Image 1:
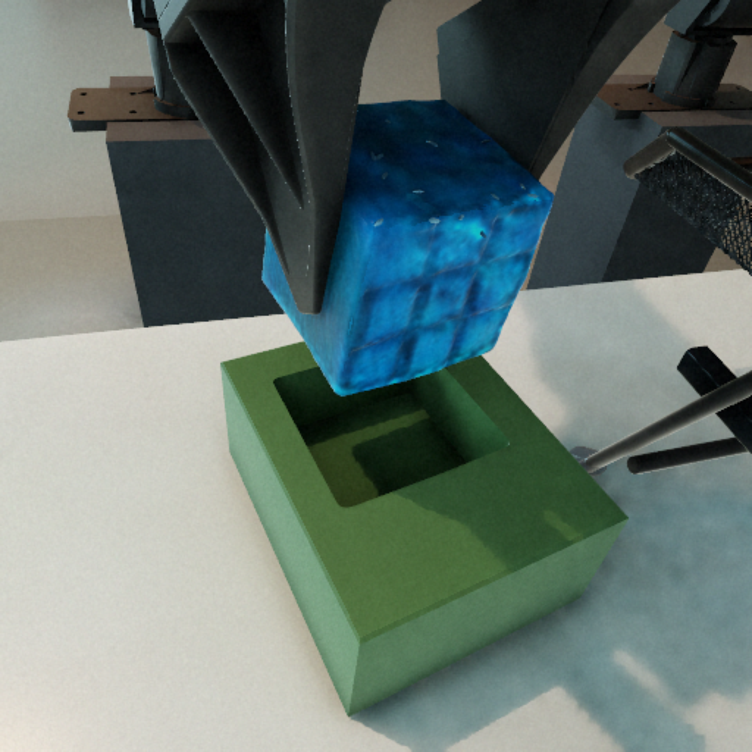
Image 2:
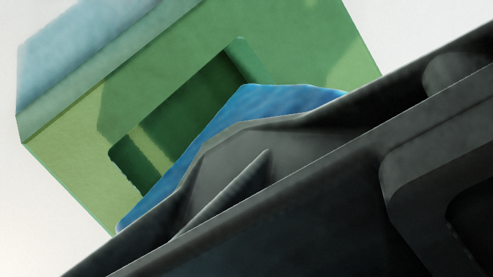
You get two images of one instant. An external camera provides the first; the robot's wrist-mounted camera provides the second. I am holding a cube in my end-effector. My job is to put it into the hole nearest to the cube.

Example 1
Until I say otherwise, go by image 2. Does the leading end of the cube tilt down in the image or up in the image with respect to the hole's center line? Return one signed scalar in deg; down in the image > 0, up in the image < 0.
6
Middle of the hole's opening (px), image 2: (227, 159)
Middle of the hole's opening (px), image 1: (388, 412)
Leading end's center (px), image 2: (243, 217)
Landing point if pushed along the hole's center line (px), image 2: (203, 184)
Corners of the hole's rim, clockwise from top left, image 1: (269, 379), (422, 337), (513, 446), (341, 510)

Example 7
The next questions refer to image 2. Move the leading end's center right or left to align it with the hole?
Right

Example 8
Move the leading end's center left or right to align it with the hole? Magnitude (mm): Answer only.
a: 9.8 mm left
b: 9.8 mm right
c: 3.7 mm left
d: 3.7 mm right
b
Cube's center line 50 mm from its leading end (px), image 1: (410, 185)
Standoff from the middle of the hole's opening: 35.5 mm

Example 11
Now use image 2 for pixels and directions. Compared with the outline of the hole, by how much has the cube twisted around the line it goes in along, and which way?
Anticlockwise, 3°.

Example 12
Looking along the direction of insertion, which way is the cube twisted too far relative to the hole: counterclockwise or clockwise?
counterclockwise

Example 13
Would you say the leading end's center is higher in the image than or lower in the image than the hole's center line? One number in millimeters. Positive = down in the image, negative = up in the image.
8.3

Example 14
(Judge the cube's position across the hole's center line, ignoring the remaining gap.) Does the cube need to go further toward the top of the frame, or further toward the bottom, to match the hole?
Further toward the top
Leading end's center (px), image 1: (377, 315)
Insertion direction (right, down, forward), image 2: [-0.42, -0.21, 0.89]
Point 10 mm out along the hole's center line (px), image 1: (390, 392)

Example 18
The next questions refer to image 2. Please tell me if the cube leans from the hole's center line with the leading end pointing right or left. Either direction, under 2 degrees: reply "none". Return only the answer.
Left

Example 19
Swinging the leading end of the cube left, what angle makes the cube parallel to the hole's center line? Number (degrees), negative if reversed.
-4
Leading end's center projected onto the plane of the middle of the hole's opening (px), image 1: (369, 389)
